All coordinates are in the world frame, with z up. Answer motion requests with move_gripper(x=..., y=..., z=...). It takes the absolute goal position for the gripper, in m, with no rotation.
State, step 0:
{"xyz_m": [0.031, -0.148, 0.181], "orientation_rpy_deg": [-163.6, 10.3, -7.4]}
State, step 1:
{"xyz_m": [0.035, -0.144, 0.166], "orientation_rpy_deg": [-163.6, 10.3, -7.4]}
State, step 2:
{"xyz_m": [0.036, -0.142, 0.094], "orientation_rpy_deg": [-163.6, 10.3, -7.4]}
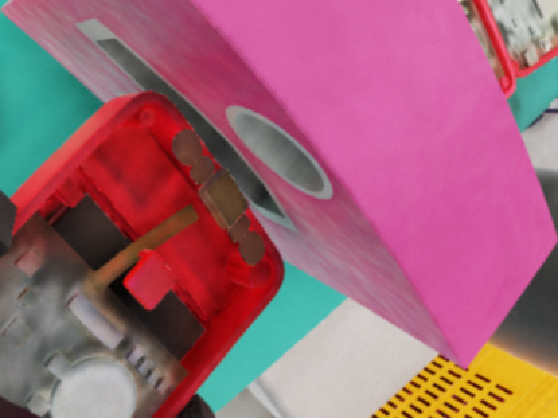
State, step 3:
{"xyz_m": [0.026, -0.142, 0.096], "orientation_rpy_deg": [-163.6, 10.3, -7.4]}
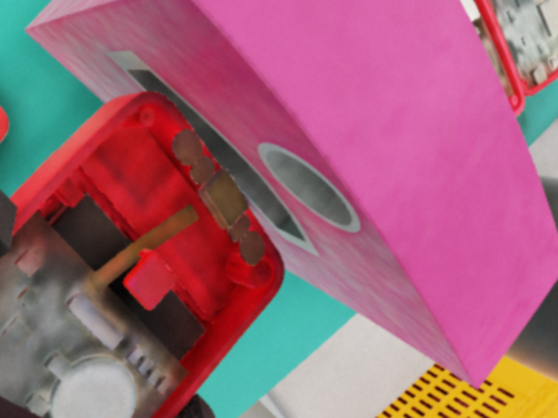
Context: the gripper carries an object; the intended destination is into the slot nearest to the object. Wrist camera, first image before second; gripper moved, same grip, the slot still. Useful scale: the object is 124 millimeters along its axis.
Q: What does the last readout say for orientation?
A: [-163.6, 10.3, -7.4]
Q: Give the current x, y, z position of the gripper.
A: [0.026, -0.142, 0.096]
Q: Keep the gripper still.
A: move_gripper(x=0.026, y=-0.142, z=0.096)
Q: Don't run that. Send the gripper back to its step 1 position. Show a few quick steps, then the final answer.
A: Now at [0.026, -0.142, 0.096]
Move by [0.009, -0.002, 0.070]
x: 0.026 + 0.009 = 0.035
y: -0.142 - 0.002 = -0.144
z: 0.096 + 0.070 = 0.166
So: move_gripper(x=0.035, y=-0.144, z=0.166)
